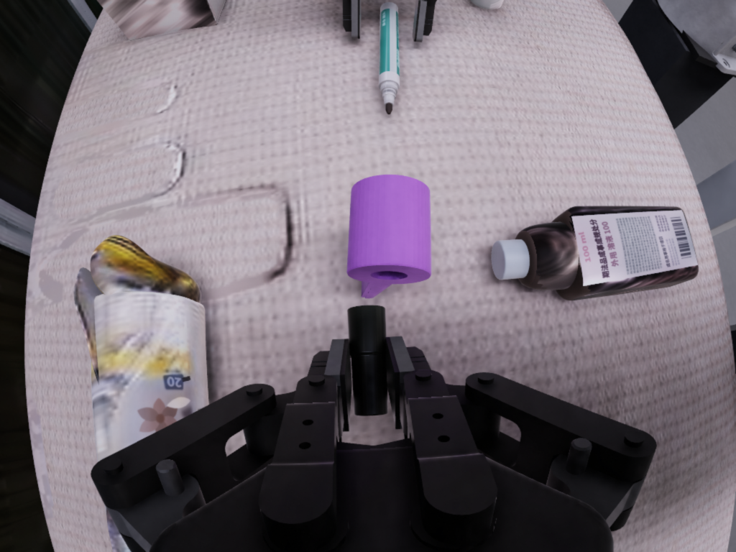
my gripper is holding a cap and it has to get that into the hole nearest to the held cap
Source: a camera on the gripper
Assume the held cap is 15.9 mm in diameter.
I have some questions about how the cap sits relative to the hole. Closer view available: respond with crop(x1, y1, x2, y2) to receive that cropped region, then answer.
crop(270, 230, 490, 450)
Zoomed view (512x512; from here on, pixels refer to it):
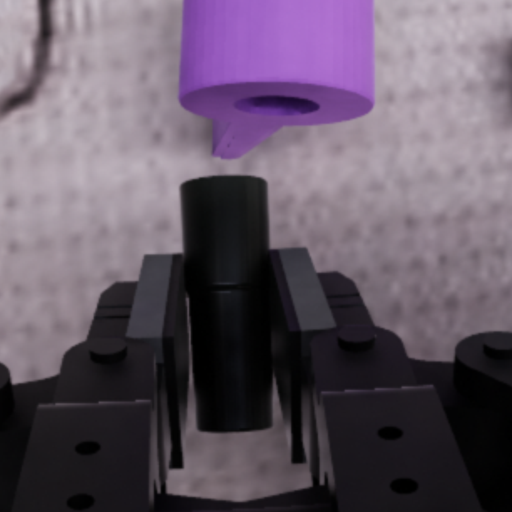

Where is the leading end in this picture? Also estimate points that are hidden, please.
(223, 183)

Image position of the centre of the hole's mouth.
(276, 106)

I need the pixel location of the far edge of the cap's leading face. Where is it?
(224, 191)

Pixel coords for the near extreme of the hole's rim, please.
(278, 95)

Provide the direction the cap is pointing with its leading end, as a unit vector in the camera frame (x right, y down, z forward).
[-0.05, -0.96, 0.28]

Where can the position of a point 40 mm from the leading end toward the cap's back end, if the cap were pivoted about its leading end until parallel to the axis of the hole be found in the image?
(215, 407)

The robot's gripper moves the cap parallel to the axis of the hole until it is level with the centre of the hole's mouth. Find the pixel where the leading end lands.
(226, 95)

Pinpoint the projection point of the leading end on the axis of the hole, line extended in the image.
(274, 190)

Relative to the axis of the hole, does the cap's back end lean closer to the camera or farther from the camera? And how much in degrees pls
Closer, 3°

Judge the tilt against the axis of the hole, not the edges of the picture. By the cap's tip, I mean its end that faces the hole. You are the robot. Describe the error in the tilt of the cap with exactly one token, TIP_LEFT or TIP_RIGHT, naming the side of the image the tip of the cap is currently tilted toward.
TIP_LEFT

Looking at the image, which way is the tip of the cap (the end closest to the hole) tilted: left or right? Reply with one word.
left

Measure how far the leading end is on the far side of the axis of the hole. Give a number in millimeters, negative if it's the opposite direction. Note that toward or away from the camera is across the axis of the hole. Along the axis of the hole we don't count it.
-7
